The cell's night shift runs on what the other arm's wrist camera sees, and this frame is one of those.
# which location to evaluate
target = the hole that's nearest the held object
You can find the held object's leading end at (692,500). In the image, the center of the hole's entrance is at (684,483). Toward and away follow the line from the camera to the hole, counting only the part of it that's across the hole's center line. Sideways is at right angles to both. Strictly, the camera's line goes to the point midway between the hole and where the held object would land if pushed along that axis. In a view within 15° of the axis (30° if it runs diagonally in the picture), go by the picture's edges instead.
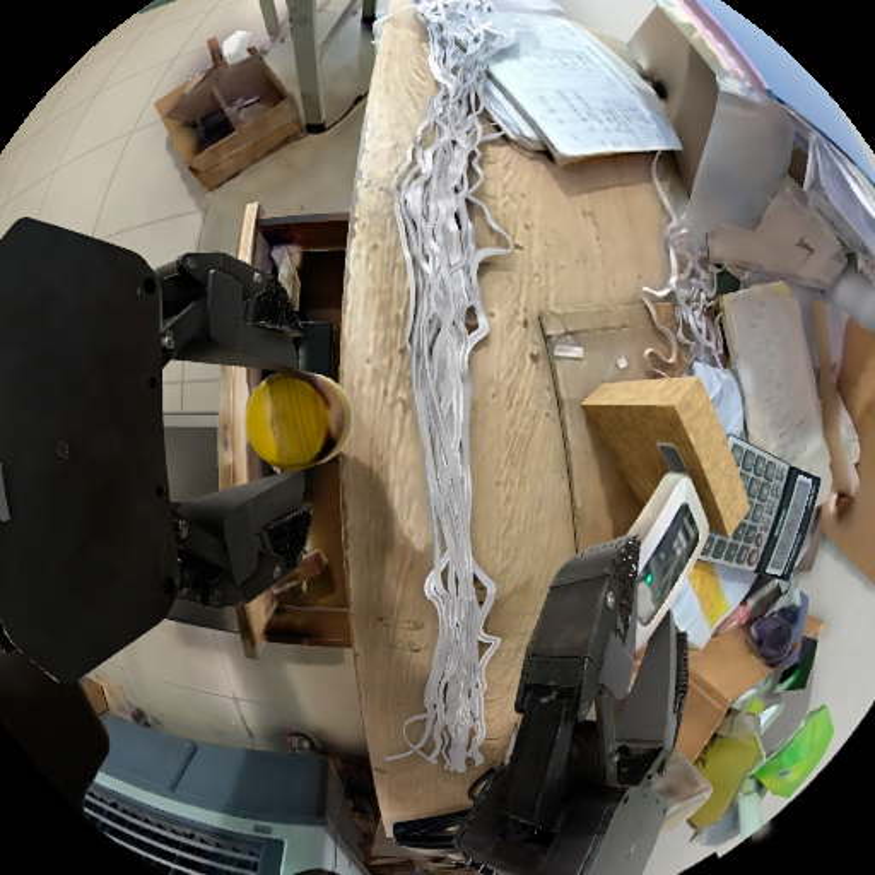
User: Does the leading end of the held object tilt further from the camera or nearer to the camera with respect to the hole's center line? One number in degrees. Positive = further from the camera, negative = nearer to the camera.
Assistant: 9

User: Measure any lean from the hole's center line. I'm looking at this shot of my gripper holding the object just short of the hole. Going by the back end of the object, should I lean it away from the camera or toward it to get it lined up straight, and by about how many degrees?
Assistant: Away from the camera, 9°

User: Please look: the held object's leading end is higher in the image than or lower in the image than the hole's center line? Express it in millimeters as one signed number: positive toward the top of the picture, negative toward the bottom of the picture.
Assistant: -11.5

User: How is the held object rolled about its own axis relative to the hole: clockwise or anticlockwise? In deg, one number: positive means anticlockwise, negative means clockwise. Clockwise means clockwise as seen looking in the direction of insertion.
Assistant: -2

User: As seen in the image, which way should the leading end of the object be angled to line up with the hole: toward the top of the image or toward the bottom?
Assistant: bottom

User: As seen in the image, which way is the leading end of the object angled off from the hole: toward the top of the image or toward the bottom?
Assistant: top

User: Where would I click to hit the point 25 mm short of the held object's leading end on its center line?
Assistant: (675,530)

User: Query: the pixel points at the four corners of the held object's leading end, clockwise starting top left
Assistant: (670,471), (688,471), (710,526), (693,523)

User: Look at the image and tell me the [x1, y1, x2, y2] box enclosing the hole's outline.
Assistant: [657, 444, 706, 518]

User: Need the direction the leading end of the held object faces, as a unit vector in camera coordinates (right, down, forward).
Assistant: [0.70, -0.66, 0.27]

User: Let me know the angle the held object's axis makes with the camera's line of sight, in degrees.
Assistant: 56

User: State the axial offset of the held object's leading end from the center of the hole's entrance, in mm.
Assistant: 3.9

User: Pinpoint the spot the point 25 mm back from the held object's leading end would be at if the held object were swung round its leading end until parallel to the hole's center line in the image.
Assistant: (668,528)

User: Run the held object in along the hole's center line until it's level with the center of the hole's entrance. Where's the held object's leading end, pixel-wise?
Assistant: (695,495)
